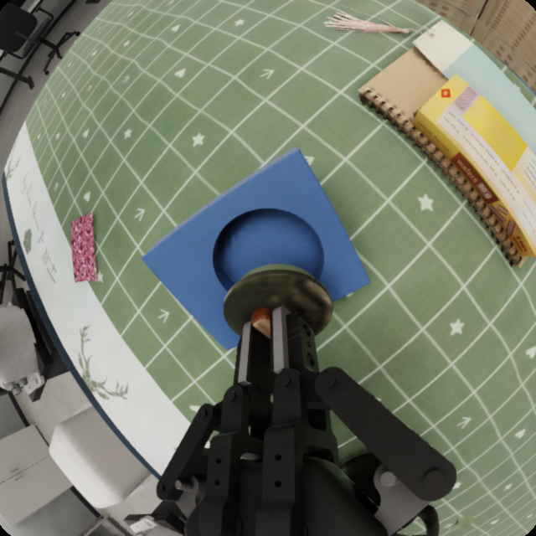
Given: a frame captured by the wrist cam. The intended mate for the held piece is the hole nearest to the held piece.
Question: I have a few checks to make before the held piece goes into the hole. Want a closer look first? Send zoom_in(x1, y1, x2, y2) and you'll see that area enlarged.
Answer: zoom_in(130, 120, 400, 390)
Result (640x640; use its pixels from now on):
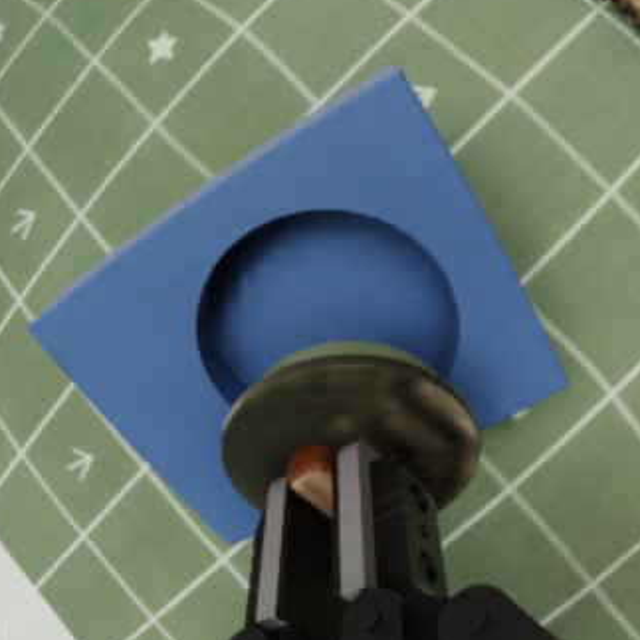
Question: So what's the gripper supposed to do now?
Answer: Tilt the held piece's back end 10 degrees to the near side, pivoting on its leading end. Move the held piece 5.6 mm left and 18.2 mm to the near side. Then slide it straight in.
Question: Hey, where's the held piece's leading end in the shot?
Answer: (350, 420)
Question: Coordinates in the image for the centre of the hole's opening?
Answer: (327, 338)
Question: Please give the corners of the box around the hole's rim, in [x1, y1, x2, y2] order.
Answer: [196, 209, 459, 445]
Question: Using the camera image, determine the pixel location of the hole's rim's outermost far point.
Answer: (328, 445)
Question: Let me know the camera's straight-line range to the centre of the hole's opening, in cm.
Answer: 14.3 cm
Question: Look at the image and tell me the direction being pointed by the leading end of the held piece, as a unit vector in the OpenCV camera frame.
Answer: [0.02, -0.63, 0.78]
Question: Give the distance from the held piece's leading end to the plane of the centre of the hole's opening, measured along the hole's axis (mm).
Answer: 7.3 mm
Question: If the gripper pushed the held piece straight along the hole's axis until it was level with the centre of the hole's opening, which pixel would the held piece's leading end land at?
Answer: (350, 403)
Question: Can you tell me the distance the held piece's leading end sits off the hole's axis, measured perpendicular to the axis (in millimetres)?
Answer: 19.1 mm
